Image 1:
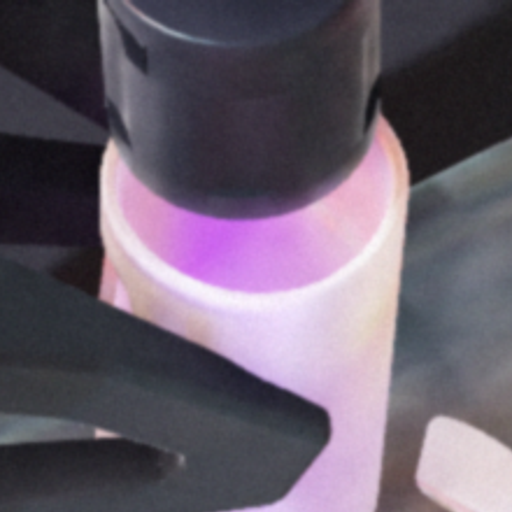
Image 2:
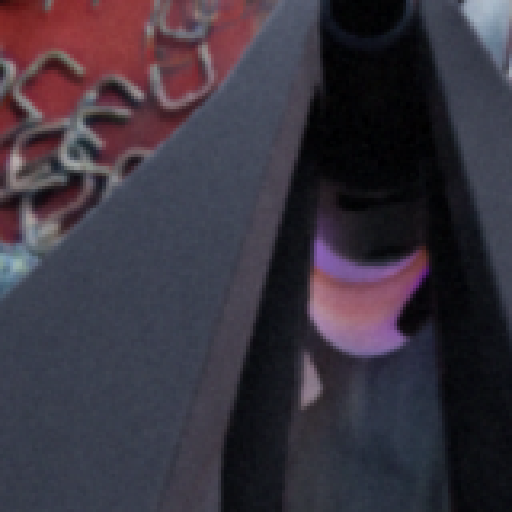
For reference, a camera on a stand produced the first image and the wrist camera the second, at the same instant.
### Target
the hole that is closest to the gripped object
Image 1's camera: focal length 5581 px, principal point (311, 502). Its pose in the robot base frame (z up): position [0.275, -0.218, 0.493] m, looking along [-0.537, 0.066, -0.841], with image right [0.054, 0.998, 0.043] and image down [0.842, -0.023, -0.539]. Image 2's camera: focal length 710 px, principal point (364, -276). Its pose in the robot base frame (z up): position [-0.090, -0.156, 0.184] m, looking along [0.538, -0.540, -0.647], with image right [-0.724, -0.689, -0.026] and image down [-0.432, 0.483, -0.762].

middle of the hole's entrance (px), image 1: (255, 177)
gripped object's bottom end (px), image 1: (243, 110)
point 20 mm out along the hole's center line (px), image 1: (262, 57)
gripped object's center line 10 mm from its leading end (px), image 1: (241, 54)
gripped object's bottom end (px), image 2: (373, 174)
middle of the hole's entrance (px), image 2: (360, 187)
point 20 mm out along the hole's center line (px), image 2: (356, 146)
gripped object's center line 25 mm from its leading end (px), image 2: (370, 104)
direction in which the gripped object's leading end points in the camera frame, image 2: [0.02, 0.81, 0.59]
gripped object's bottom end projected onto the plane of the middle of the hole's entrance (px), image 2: (374, 190)
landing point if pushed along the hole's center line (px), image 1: (241, 159)
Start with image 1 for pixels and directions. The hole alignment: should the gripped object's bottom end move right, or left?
right
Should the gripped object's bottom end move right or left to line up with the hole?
right
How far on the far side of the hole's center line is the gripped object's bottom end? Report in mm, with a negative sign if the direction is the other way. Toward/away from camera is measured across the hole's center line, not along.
2.1
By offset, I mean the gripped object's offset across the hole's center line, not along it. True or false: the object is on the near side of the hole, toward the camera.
False
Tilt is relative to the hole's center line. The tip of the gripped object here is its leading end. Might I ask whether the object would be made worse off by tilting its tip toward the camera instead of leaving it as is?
No
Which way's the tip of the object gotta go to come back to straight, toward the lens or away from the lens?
Toward
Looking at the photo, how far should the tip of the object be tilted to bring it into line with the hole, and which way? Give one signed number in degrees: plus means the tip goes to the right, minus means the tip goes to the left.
-3.0°
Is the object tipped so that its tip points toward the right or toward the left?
Its tip points toward the right.
